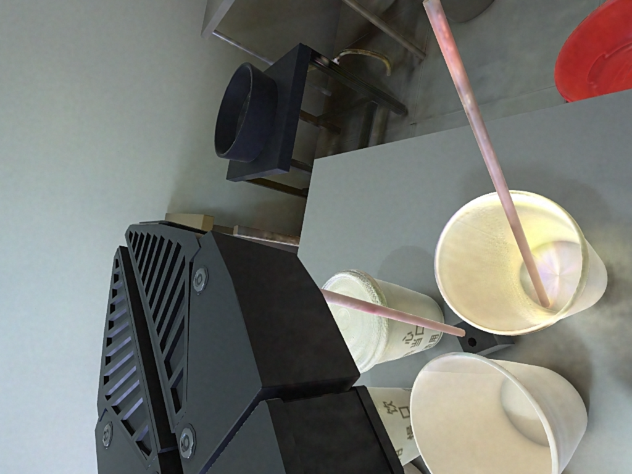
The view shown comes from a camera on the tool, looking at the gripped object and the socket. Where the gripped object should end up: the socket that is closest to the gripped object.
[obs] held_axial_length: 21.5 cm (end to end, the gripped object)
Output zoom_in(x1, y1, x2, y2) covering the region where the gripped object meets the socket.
zoom_in(420, 290, 520, 390)
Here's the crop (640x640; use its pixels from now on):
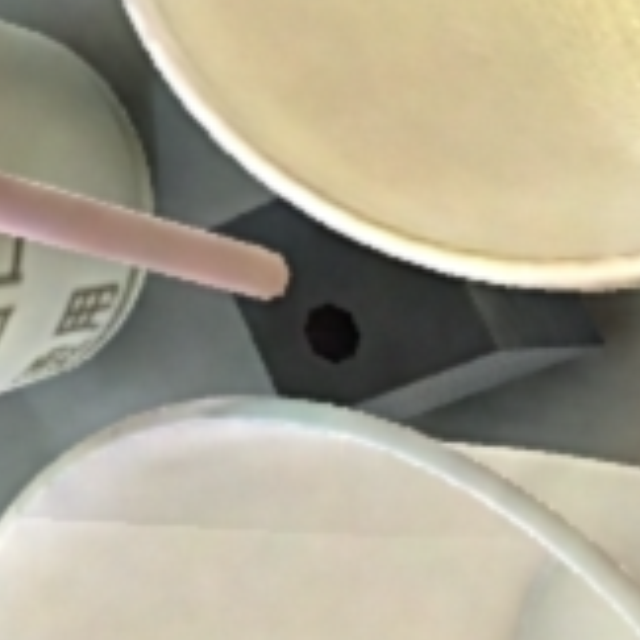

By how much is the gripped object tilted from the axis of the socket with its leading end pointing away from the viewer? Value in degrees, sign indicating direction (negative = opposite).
6

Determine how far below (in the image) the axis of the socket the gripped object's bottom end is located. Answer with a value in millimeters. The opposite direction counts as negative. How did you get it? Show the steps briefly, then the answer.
Leading end at [266, 274], socket at [331, 332]
Gap along the axis ≈ 20.7 mm
Pushed straight in, it lands at [359, 273]
Its miss has a component of 59.4 px toward the top of the picture
Scale that way ≈ 8.72 px/mm
Offset = 59.4 / 8.72 = 6.8 mm
So: -6.8

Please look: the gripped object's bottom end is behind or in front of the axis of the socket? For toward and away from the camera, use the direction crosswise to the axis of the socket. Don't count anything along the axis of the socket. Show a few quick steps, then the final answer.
Leading end at [266, 274], socket at [331, 332]
Gap along the axis ≈ 20.7 mm
Pushed straight in, it lands at [359, 273]
Its miss has a component of 37.3 px toward the viewer
Scale that way ≈ 7.94 px/mm
Offset = 37.3 / 7.94 = 4.7 mm
So: In front

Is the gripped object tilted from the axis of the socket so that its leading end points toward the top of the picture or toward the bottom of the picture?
Down

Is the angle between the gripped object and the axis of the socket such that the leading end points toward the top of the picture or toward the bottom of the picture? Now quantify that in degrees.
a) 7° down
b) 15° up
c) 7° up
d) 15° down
a

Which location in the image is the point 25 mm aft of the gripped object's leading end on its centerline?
[159, 245]

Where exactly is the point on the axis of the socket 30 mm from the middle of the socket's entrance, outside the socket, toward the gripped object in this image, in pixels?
[192, 338]

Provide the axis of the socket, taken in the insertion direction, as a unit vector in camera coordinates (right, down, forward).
[0.80, 0.16, 0.57]

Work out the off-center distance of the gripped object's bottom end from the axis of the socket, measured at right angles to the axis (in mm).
8.3 mm
